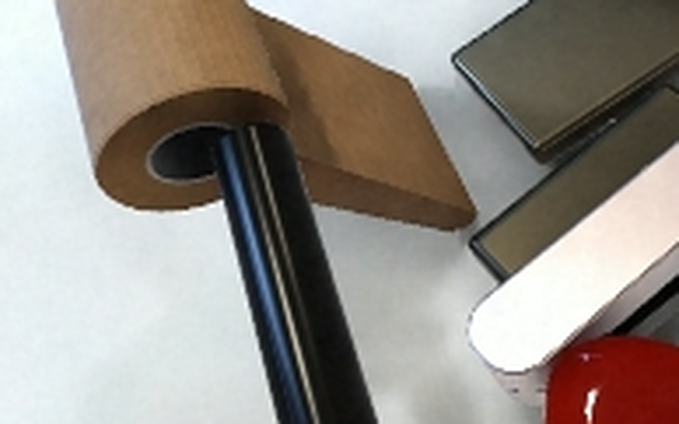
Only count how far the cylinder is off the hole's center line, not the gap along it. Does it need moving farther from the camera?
Yes.
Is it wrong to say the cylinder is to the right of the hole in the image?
No
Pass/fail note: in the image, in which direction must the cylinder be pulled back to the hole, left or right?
Left
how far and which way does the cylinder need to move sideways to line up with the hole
6.1 mm left
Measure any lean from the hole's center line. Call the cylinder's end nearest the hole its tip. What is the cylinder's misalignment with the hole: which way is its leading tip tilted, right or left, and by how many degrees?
Right, 4 degrees
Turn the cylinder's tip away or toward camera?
away
